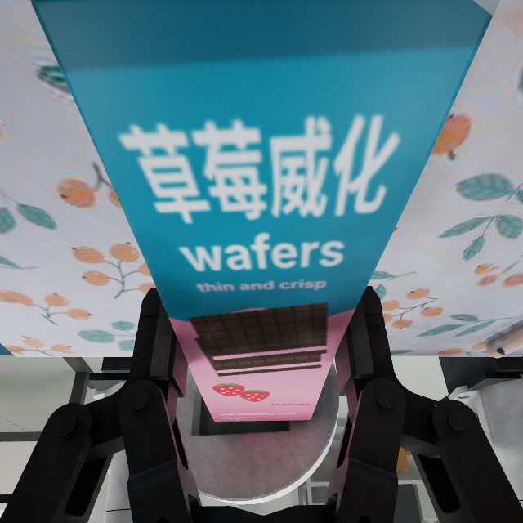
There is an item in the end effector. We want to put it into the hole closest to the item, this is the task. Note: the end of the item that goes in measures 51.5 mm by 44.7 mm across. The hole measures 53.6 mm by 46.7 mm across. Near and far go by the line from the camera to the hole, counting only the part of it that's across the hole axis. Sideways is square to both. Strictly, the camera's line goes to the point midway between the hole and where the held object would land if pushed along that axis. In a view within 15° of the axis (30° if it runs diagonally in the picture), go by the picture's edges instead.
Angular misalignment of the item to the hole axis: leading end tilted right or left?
Left

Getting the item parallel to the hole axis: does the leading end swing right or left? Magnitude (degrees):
Right, 6°

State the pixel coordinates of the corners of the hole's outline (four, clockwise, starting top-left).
(197, 353), (286, 347), (290, 431), (191, 436)

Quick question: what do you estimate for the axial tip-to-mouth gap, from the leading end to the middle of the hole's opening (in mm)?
4.6 mm

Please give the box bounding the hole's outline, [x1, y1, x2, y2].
[191, 347, 290, 436]

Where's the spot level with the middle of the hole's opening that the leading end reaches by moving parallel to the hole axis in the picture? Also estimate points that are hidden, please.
(263, 382)

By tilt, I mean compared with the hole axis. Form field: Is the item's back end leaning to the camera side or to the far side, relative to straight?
The back end leans 4° to the camera side.

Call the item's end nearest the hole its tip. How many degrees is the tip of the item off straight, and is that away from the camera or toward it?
4°, away from the camera

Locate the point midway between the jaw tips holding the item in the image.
(261, 291)

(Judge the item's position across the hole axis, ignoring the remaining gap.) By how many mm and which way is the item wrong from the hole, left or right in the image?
13.3 mm right

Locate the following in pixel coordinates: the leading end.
(262, 379)

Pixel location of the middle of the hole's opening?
(240, 389)

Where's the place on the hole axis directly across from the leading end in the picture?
(239, 387)

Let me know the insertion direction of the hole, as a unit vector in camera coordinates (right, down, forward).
[0.13, 0.55, 0.83]
